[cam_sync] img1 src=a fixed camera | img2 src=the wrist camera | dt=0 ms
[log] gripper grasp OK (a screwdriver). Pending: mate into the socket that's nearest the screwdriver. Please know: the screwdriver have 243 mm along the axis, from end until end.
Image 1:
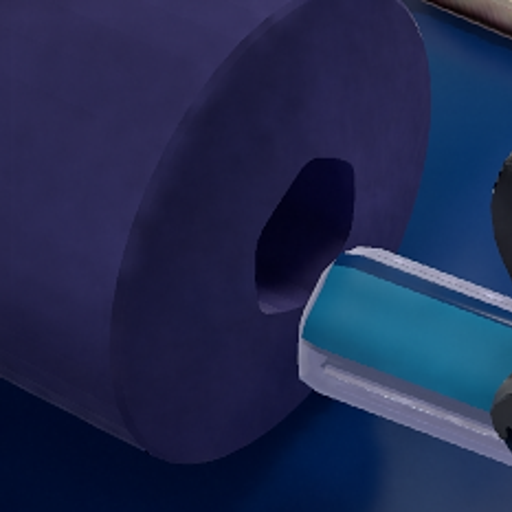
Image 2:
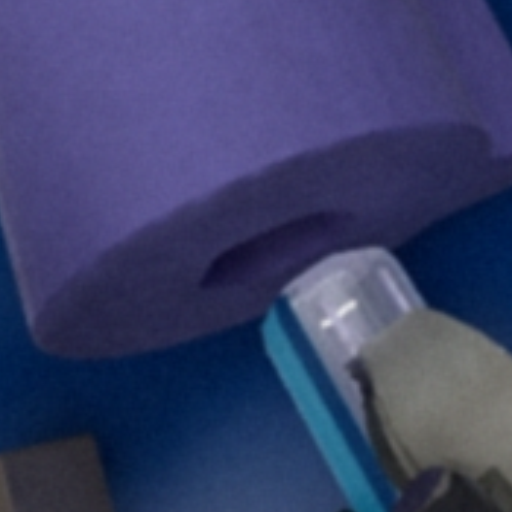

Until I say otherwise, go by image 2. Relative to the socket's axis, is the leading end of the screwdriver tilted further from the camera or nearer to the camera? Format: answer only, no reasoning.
further

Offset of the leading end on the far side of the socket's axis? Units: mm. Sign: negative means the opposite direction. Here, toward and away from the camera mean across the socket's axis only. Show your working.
Image 2: leading end at (316, 277), socket at (278, 250)
Image 1: leading end at (319, 307), socket at (308, 236)
Let g be the gap along the axis, d the offset away from image 2's camera, and s the offset to the right in image 2
s ≈ 3.7 mm
In image 2 it looks 6.0 mm out along the axis: 0.97 g + 0.26 d = 6.0
In image 1 it looks 8.9 mm across the axis (down is positive): 0.99 d - 0.14 s = 8.9
Solving: g = 3.6 mm, d = 9.5 mm
Answer: 9.5

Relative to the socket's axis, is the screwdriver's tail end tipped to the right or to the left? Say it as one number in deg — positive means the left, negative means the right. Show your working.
Leading end at (316, 277)
10 mm back along its center line: (350, 333)
If it were straight, that would be at (341, 339)
The difference has a component of 9.9 px to the right
At about 6.8 px/mm, that's 9.9 / 6.8 = 1.5 mm
Its tail end leans asin(1.5 / 10) = 9° that way, so its leading end points to the left
Answer: -9
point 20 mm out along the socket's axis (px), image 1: (432, 292)
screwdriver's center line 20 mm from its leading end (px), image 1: (446, 355)
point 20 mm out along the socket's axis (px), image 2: (330, 382)
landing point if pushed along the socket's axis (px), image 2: (307, 254)
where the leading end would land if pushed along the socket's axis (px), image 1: (297, 297)
